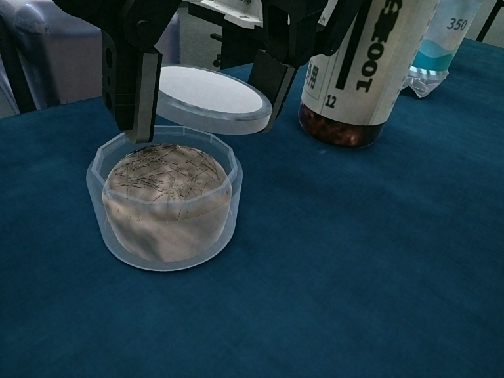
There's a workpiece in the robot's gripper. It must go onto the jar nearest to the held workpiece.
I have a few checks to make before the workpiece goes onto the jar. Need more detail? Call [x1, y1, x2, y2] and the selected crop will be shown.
[40, 20, 320, 300]
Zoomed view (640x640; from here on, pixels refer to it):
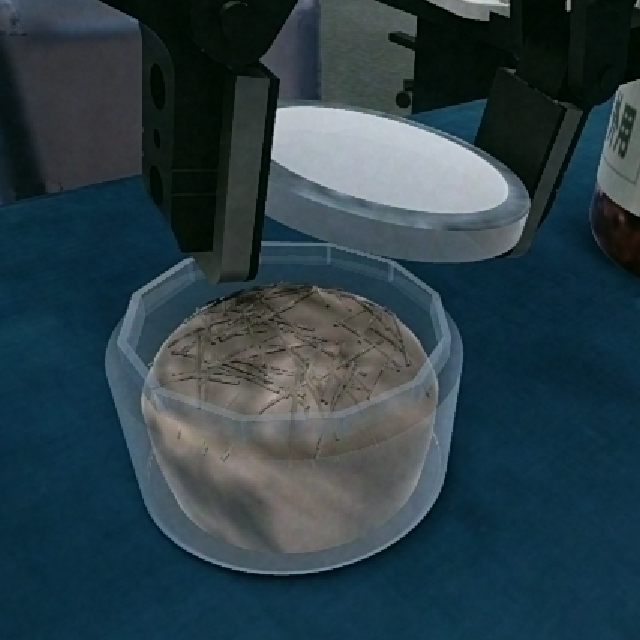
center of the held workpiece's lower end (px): [378, 188]
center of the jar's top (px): [293, 316]
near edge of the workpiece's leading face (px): [388, 257]
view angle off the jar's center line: 56 degrees
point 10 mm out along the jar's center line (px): [290, 265]
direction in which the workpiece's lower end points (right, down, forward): [-0.27, 0.79, 0.55]
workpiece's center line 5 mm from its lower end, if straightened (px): [379, 165]
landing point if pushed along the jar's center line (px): [377, 231]
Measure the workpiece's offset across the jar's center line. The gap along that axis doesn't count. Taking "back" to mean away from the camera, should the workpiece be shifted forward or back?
forward
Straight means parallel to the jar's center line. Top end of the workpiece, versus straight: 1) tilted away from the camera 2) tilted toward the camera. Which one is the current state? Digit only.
1
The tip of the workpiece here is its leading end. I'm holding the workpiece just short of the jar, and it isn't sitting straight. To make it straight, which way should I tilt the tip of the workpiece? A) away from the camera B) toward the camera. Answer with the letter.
A
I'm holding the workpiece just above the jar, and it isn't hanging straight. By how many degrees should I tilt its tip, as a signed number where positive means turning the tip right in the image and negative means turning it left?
9°
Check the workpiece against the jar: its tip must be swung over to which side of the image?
Right
